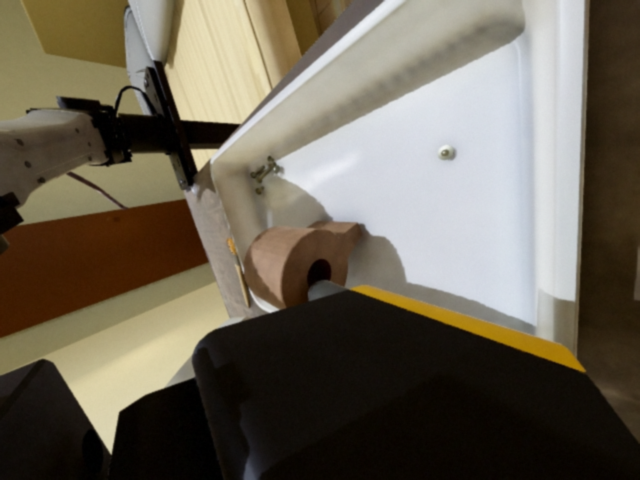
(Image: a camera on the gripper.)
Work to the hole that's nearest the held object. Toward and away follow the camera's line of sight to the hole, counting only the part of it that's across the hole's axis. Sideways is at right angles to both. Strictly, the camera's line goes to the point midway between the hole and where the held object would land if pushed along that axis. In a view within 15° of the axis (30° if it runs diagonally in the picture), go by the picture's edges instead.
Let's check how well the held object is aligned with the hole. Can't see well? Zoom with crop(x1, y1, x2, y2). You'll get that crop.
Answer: crop(240, 240, 370, 370)
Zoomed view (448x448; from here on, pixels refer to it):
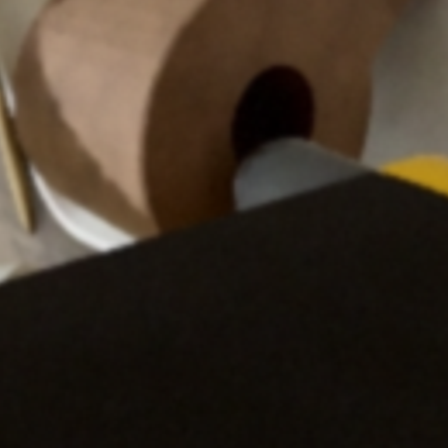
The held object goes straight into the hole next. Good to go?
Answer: Not yet. Swing the held object's back end 6.5 degrees toward the top of the picture and 11.8 degrees further from the camera, pivoting on its leading end. Move the held object 9.2 mm toward the top of the picture. Then guide it straight in.
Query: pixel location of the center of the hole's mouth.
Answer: (275, 123)
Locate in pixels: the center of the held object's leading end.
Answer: (264, 177)
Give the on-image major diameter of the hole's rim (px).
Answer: 119
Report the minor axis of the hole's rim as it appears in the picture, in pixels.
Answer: 80
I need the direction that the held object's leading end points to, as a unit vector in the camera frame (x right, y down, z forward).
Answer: [-0.52, -0.12, 0.84]
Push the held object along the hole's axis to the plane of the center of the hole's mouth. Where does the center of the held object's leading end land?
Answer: (259, 175)
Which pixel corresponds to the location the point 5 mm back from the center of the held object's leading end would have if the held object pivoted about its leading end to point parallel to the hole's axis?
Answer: (285, 185)
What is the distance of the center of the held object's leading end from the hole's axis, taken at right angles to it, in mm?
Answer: 9.2
